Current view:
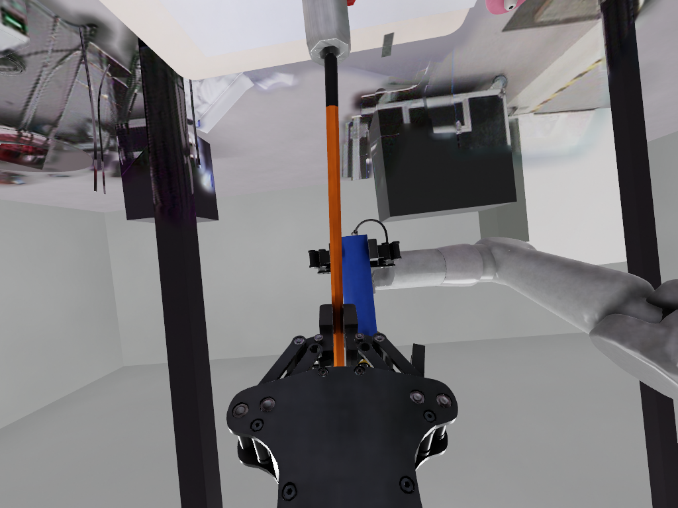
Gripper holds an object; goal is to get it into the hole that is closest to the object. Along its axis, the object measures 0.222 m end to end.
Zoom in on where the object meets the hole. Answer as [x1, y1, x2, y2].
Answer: [300, 0, 400, 100]
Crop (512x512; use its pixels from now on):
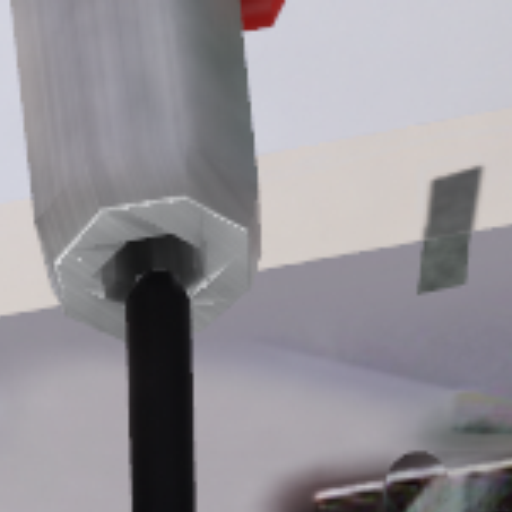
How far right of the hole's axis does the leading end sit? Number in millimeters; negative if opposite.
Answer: 0
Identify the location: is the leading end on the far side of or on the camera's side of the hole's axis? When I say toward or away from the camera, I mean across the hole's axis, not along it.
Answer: Camera's side
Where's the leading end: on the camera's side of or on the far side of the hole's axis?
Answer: Camera's side
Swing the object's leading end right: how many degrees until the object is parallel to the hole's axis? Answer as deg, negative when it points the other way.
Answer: -4.9
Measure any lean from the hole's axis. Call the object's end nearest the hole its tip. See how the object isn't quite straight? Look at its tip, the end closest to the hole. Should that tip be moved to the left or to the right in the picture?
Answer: Left
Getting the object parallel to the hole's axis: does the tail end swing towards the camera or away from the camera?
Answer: Towards
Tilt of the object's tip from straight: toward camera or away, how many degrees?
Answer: Toward, 6.3°
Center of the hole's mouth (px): (154, 275)
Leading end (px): (157, 278)
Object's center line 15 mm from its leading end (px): (161, 429)
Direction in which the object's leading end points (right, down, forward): [-0.02, -0.99, -0.14]
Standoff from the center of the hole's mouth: 2 mm
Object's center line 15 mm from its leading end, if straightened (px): (172, 419)
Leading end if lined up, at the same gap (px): (157, 297)
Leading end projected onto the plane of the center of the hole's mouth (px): (154, 256)
